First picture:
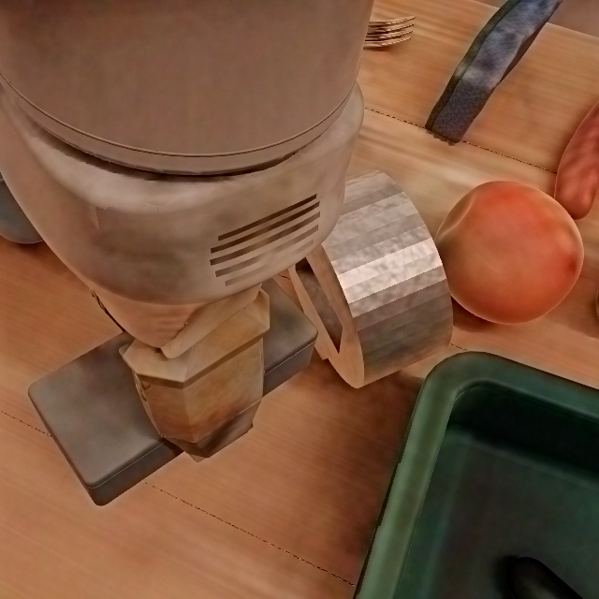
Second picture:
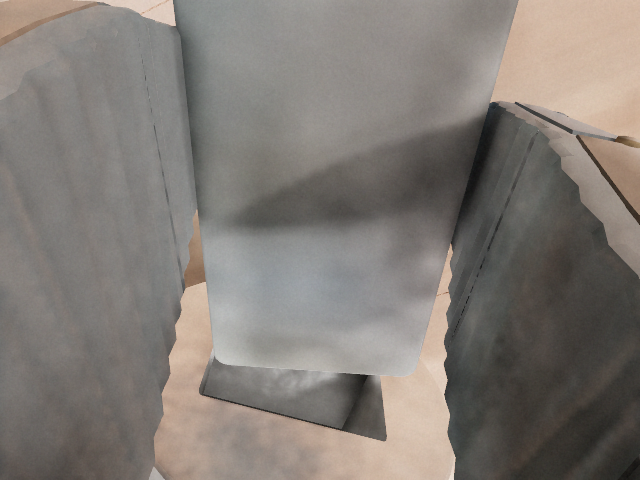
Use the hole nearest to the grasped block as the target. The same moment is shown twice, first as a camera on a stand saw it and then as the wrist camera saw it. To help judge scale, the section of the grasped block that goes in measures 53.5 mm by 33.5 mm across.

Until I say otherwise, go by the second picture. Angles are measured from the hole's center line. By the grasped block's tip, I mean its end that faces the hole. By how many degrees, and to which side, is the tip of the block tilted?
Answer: 12° to the right
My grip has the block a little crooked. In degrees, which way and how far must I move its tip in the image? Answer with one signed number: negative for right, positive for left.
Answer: 12°
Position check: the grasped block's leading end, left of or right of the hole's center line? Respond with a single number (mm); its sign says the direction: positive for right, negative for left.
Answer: -0.2
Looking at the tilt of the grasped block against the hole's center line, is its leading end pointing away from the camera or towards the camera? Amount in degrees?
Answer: away, 12°
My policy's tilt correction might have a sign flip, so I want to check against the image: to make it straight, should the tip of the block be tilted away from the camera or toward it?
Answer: The tip should be tilted toward the camera.
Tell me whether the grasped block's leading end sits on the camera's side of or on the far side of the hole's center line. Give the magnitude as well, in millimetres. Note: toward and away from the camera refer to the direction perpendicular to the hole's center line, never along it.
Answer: far side, 0.5 mm
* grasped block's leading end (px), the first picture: (284, 310)
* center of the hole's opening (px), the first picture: (317, 296)
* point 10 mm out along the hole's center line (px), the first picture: (299, 303)
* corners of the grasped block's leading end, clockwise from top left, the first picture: (255, 257), (321, 329), (311, 362), (251, 293)
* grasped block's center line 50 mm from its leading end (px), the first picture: (202, 361)
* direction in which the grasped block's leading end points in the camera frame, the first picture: [0.77, -0.48, 0.42]
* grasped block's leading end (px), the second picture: (317, 326)
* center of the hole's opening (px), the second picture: (299, 374)
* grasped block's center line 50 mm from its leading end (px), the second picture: (329, 176)
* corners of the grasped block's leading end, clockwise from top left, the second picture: (239, 282), (399, 293), (411, 380), (217, 367)
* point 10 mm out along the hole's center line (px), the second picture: (308, 350)
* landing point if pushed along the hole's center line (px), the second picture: (298, 372)
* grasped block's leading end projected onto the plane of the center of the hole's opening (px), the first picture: (317, 296)
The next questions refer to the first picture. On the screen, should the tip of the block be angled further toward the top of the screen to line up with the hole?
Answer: No
